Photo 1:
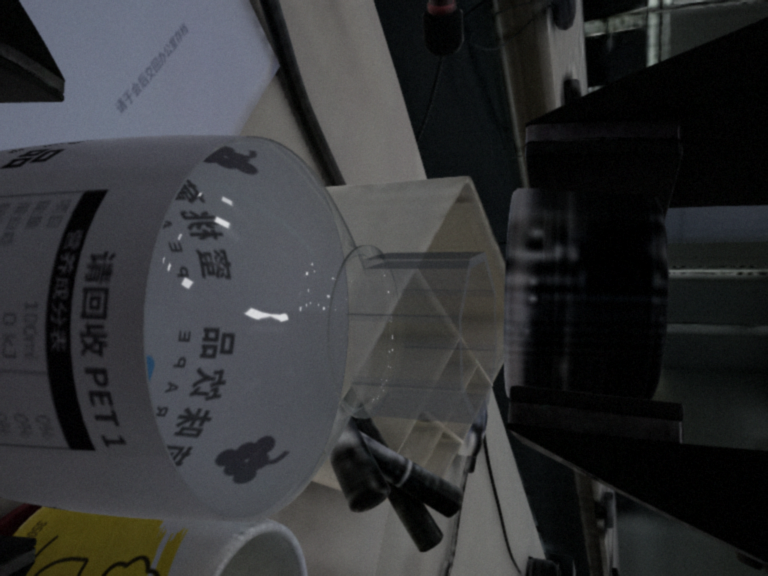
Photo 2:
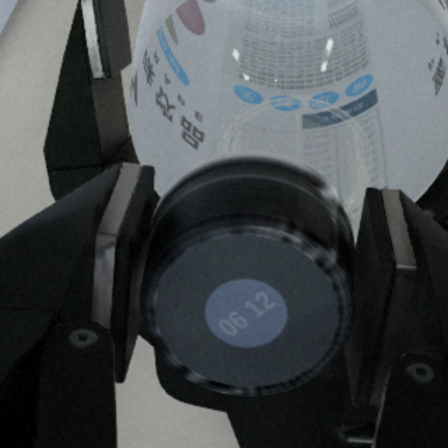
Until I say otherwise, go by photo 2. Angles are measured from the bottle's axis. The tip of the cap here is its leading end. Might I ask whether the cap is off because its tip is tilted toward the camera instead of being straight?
No
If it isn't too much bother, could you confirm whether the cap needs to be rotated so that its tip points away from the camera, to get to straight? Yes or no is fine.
No
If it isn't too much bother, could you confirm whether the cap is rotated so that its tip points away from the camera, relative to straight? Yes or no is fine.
Yes
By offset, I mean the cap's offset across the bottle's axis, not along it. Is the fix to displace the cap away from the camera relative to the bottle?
Yes
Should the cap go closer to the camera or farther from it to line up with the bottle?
Farther
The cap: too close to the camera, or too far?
Too close
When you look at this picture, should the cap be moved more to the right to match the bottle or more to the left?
right
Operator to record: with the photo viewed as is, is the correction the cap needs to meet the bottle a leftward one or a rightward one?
Rightward
